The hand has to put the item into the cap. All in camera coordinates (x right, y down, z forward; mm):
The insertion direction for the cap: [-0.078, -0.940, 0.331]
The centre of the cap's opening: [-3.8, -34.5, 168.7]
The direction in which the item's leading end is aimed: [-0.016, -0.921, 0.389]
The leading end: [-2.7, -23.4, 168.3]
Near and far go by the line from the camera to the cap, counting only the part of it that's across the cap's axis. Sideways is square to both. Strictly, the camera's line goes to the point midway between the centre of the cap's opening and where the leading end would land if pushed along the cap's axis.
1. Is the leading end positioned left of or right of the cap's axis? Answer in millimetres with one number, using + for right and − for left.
0.2

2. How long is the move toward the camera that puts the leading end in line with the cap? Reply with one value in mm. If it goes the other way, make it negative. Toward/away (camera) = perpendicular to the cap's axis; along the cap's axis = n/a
3.4

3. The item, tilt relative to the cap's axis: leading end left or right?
right

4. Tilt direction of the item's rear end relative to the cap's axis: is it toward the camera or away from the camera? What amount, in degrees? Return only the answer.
toward, 3.6°
